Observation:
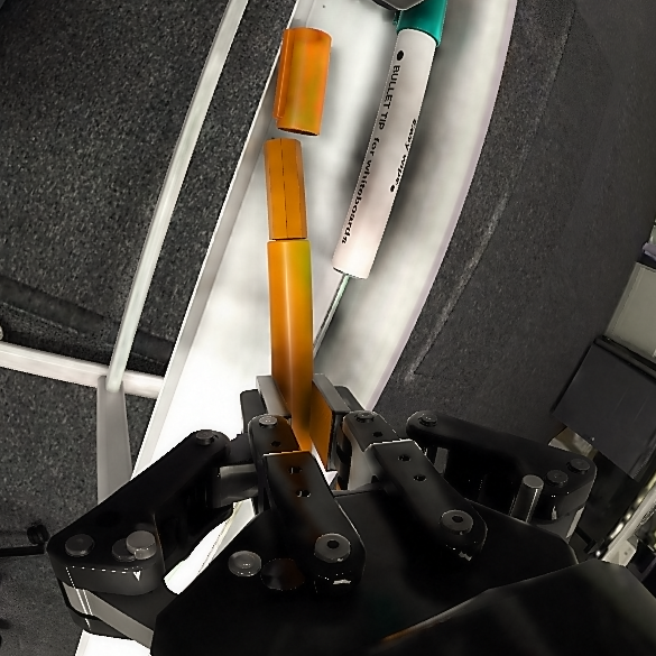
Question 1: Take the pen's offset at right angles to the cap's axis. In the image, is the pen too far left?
Yes

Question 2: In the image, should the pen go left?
No

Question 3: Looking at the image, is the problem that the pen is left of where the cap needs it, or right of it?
It's left of it.

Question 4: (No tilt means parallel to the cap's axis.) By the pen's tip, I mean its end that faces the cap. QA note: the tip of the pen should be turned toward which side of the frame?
Right

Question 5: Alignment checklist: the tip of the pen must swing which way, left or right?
right

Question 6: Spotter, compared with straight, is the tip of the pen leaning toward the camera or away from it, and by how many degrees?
Away from the camera, 12°

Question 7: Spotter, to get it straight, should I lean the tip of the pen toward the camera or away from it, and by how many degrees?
Toward the camera, 12°

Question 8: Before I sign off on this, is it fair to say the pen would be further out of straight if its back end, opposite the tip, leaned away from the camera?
No
